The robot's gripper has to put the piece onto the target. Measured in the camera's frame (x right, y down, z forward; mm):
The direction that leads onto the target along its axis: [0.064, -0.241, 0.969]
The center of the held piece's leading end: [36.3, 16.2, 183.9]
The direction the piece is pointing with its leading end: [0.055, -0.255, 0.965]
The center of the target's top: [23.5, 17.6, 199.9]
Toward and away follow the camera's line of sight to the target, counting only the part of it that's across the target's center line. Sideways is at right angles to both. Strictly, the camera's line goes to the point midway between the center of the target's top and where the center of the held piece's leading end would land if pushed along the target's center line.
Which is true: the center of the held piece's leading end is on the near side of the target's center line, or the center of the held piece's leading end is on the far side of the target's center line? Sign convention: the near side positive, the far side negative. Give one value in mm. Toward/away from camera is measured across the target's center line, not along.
1.1
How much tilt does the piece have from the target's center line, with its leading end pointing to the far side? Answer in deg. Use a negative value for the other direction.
-1
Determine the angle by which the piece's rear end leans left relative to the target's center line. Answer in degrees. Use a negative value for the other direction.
0
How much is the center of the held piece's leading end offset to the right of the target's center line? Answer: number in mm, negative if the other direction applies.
14.6
